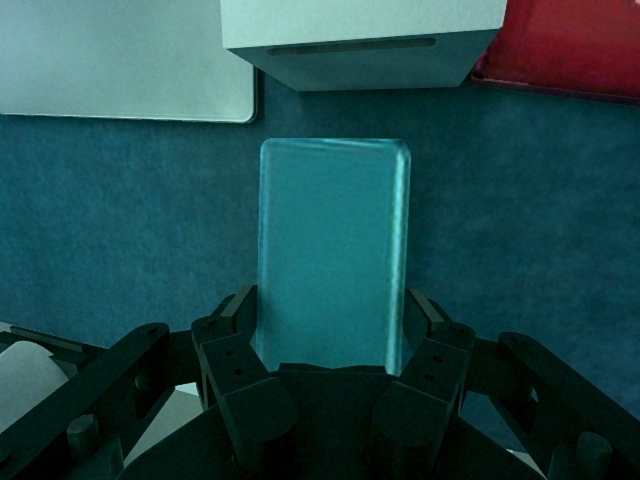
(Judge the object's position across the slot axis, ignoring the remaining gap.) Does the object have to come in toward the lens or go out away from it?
in

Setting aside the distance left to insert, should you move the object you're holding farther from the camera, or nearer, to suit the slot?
Nearer

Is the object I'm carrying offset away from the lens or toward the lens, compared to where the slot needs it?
It's offset away from the lens.

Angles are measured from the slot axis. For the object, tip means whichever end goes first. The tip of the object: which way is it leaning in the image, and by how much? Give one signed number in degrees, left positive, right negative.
2.6°

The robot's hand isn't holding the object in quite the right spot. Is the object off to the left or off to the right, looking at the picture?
It's off to the left.

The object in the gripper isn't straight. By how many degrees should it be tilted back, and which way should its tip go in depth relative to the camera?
12.2°, tip toward the camera

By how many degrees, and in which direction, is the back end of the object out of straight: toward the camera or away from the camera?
12.2°, toward the camera

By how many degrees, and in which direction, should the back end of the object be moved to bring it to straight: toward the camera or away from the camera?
12.2°, away from the camera
